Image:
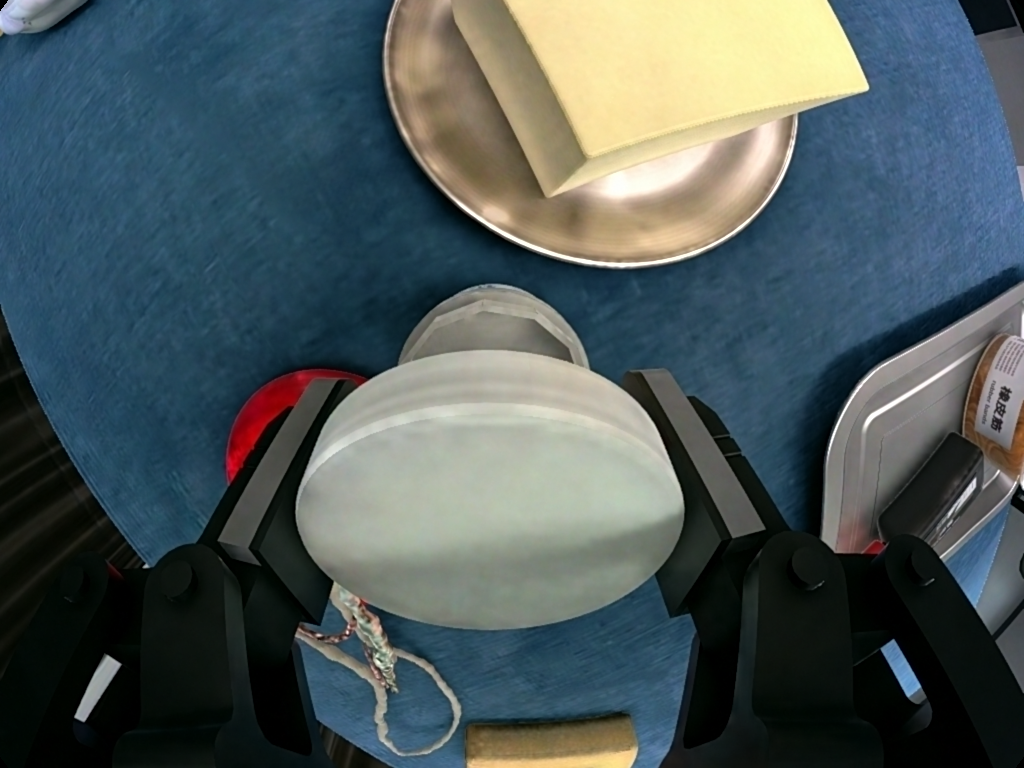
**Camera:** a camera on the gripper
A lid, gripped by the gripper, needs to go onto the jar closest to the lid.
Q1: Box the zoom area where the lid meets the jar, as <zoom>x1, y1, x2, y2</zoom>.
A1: <zoom>150, 130, 770, 750</zoom>
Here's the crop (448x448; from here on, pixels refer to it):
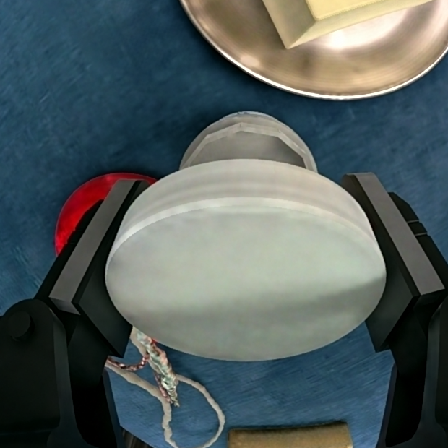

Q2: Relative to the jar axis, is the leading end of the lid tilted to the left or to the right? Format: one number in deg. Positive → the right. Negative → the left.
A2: -1

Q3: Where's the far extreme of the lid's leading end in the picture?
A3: (244, 325)

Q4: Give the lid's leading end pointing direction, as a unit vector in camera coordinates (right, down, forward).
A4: [-0.04, -0.60, 0.80]

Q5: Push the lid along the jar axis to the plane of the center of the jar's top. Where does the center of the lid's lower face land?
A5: (246, 199)

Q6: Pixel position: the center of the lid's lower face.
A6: (245, 266)

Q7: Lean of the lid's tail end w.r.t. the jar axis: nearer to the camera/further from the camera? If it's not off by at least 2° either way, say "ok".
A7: Further

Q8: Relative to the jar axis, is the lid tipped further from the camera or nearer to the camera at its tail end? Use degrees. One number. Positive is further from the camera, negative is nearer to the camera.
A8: 19

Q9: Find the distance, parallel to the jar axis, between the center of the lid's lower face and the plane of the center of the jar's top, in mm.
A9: 38.4 mm

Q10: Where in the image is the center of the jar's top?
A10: (247, 198)

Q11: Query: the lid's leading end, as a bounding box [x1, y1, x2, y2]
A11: [119, 157, 371, 325]

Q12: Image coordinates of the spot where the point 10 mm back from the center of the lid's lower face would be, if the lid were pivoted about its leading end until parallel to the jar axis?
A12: (245, 296)
